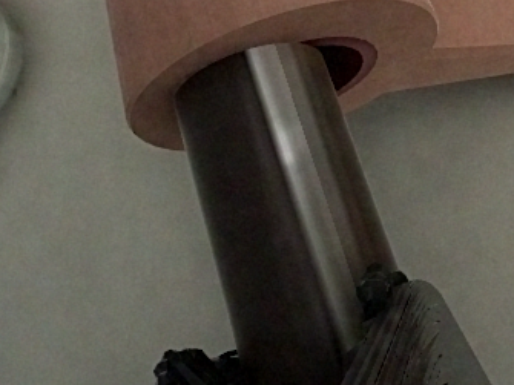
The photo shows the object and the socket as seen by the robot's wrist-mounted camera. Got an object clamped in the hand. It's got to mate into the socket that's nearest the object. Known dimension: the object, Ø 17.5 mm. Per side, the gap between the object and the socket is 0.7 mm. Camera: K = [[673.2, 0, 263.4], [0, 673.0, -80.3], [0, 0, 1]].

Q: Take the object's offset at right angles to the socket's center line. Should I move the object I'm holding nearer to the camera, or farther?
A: I should move it farther.
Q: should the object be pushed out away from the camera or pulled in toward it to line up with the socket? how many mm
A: pushed out away from the camera, 5.1 mm
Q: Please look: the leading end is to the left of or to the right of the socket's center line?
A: Left
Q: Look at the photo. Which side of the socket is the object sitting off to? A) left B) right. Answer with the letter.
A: A
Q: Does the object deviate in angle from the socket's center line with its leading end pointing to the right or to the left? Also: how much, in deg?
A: Left, 0.7°
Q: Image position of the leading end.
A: (249, 83)
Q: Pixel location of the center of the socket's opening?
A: (288, 85)
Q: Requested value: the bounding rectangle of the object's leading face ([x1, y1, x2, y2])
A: [173, 42, 322, 118]
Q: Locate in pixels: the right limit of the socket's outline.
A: (363, 60)
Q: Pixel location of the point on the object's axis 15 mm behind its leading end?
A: (291, 219)
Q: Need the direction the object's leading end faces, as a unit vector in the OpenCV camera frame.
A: [-0.29, -0.77, 0.57]
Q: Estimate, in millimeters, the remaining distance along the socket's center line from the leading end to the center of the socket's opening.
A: 0.3 mm
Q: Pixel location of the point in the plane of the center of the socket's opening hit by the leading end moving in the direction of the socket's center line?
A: (249, 81)
